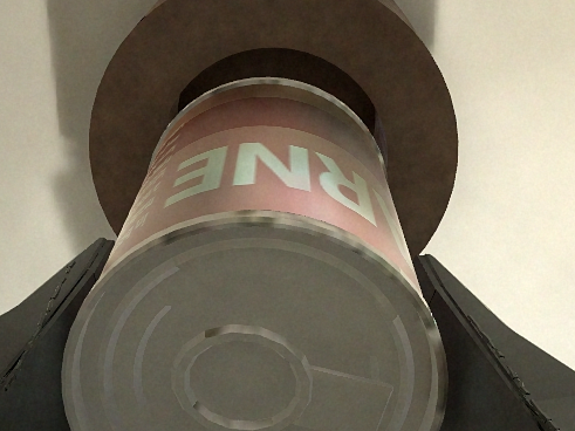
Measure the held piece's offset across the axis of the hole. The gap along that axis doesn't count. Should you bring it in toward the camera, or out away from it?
Out away from it
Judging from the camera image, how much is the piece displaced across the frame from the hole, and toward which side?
0.9 mm toward the left
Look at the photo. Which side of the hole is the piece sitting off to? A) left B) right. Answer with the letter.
A
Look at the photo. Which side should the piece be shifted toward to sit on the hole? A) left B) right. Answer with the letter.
B
